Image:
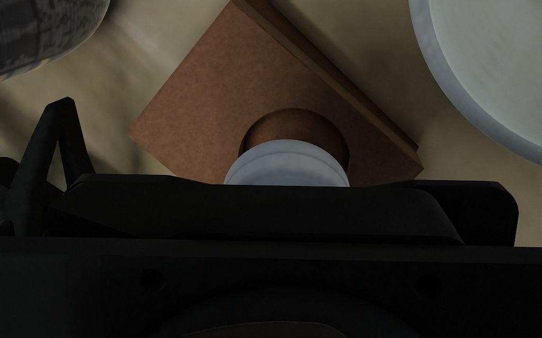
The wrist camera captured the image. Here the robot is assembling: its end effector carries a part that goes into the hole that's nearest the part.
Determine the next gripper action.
Swing the part's rear end 7° left and 9° to the near side, pivoting on its leading end. Then push it straight in.
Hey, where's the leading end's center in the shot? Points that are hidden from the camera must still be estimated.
[286, 196]
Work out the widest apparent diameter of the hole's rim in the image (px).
113
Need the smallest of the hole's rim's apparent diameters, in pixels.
107
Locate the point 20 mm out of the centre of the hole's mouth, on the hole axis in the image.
[289, 179]
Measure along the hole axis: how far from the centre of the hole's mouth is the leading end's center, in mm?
38.2 mm
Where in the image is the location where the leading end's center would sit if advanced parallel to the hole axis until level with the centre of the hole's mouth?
[294, 163]
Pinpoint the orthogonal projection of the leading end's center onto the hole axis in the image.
[285, 196]
